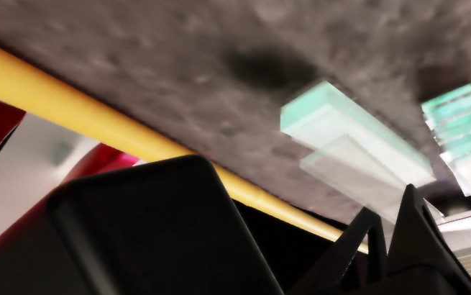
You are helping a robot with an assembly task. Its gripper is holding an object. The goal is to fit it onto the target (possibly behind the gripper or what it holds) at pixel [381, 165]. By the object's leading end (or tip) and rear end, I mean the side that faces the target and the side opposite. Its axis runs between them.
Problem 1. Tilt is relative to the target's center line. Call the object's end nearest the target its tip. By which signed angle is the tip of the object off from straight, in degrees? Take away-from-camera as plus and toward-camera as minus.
+11.8°
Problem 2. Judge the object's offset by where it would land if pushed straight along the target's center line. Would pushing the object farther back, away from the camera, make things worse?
Yes
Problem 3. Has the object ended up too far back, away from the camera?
Yes
